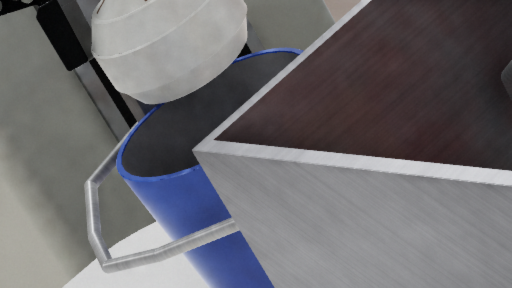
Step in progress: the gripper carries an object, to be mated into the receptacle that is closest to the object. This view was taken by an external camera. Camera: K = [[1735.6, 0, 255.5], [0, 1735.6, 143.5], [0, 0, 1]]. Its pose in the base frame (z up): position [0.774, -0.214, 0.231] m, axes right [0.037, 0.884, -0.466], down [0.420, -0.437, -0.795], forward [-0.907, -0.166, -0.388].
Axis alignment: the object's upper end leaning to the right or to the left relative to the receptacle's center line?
left
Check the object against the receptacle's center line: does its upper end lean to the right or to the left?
left
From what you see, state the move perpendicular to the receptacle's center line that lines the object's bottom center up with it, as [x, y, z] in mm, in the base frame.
[2.3, -1.5, 0.0]
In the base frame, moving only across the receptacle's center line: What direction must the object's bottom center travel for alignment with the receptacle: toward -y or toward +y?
-y
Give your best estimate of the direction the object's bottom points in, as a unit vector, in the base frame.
[-0.01, 0.04, -1.00]
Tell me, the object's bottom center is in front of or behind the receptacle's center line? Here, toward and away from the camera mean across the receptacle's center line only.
behind
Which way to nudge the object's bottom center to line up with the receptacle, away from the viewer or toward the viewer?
toward
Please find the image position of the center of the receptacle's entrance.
(213, 112)
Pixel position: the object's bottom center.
(194, 67)
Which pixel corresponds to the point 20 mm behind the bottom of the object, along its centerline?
(158, 12)
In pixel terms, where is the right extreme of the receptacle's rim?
(304, 58)
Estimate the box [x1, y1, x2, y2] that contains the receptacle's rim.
[121, 50, 307, 176]
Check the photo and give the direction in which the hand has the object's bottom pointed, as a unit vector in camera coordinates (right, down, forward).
[0.50, 0.77, 0.39]
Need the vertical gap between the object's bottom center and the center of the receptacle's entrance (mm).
14 mm
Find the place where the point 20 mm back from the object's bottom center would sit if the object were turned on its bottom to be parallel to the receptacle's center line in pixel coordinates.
(160, 10)
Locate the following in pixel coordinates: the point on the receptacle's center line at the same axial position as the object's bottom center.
(189, 72)
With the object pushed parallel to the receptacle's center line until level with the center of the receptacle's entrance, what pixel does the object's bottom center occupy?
(217, 106)
